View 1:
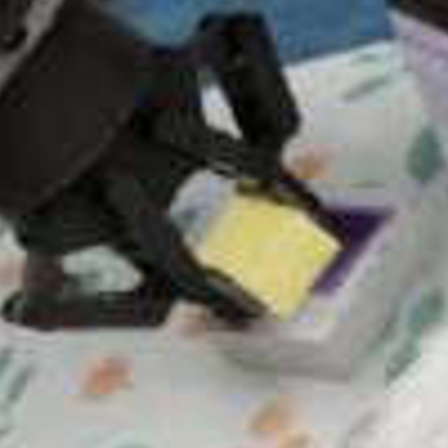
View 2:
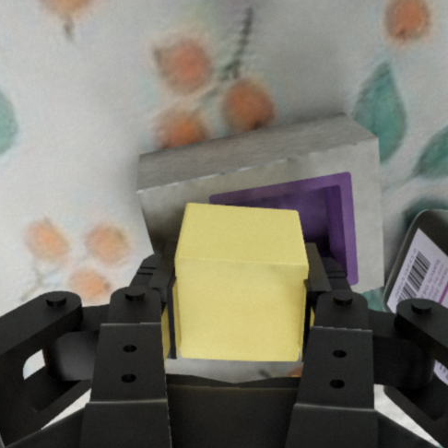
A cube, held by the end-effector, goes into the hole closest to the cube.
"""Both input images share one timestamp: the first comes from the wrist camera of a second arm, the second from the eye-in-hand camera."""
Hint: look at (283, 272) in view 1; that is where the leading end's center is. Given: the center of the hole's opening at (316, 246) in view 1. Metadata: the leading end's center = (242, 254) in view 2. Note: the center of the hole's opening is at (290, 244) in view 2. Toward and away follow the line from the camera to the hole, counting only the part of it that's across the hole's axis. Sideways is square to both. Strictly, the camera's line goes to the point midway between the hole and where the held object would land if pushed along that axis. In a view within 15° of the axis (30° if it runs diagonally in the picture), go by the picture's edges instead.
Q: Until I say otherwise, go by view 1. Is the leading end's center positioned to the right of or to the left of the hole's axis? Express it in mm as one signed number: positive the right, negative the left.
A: -16.2
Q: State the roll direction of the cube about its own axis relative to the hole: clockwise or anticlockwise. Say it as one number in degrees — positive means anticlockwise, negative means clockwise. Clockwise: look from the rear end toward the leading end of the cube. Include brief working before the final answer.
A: Across its leading end, its midline runs from (259, 309) to (308, 236)
Matched to the hole, that would run from (264, 310) to (303, 235)
So it's rolled about 10° clockwise
Answer: -10
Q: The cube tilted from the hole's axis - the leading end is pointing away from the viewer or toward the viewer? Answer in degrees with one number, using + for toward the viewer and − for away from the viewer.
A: -4
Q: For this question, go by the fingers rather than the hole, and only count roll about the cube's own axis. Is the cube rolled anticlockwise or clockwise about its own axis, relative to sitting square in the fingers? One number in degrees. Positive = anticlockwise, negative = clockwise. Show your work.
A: Across its leading end, its midline runs from (259, 309) to (308, 236)
Square in the fingers, that would run from (259, 309) to (308, 236)
So it's rolled about 0°
Answer: 0
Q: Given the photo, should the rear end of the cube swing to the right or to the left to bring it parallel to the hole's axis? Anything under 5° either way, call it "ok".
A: Right
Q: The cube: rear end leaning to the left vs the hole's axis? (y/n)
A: Yes
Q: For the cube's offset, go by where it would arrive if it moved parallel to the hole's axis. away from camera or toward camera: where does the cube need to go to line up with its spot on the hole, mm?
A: away from camera, 7.9 mm
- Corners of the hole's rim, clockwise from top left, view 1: (300, 208), (383, 215), (333, 287), (251, 279)
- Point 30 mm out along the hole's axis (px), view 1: (291, 204)
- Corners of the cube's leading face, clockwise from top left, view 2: (186, 201), (298, 203), (292, 300), (191, 298)
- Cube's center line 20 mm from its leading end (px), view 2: (240, 287)
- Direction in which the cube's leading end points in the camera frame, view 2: [-0.01, -0.29, 0.96]
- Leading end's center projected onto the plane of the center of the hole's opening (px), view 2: (240, 248)
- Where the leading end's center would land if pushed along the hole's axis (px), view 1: (287, 277)
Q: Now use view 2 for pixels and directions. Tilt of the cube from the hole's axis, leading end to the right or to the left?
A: Right
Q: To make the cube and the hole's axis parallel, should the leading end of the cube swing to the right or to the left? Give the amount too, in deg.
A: 10° left
